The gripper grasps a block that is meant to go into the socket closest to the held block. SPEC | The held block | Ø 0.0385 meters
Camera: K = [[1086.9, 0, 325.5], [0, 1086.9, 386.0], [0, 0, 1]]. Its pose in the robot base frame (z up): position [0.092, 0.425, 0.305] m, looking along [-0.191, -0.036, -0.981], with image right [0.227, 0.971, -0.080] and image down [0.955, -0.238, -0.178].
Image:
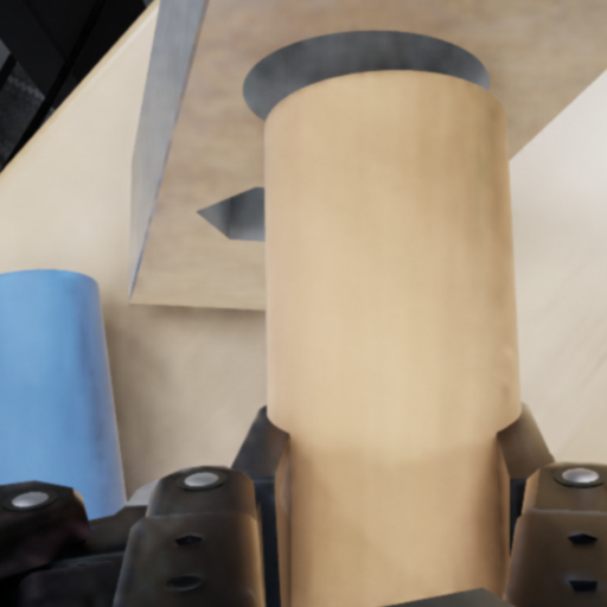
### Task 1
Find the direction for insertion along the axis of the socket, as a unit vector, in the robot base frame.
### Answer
[-0.98, 0.22, 0.00]

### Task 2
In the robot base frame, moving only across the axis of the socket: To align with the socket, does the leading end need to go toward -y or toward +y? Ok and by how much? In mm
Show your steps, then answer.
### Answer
Move to the right ≈ -2.9 mm, along [0.22, 0.98, -0.03]
Move further from the camera ≈ -0.1 mm, along [-0.01, -0.03, -1.00]
y: -2.9 × 0.98 + -0.1 × -0.03 = -2.8 mm
Final answer: -y, 2.8 mm

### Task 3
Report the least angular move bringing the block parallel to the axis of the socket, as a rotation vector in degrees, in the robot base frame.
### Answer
[0, 0, -1]

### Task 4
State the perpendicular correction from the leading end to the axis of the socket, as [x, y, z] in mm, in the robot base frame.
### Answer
[-0.6, -2.8, 0.2]

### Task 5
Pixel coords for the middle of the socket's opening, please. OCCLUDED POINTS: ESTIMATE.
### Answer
(365, 92)

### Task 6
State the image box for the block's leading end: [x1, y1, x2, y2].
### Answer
[264, 68, 506, 171]

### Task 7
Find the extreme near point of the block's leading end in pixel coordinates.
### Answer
(384, 68)

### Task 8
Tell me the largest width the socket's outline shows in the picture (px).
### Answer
247 px

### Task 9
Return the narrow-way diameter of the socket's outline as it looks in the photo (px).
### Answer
111 px

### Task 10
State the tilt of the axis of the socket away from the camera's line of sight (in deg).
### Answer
65 degrees

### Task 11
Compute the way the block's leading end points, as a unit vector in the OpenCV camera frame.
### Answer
[-0.02, -0.98, 0.18]

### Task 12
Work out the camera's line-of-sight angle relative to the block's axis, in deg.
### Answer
66 degrees

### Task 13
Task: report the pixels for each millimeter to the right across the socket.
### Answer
6.3

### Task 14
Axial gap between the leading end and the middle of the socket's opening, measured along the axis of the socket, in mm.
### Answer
5.5 mm

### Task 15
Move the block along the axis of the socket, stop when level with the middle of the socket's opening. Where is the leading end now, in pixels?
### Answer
(384, 92)

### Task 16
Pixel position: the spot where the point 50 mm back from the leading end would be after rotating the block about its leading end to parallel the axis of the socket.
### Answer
(390, 440)
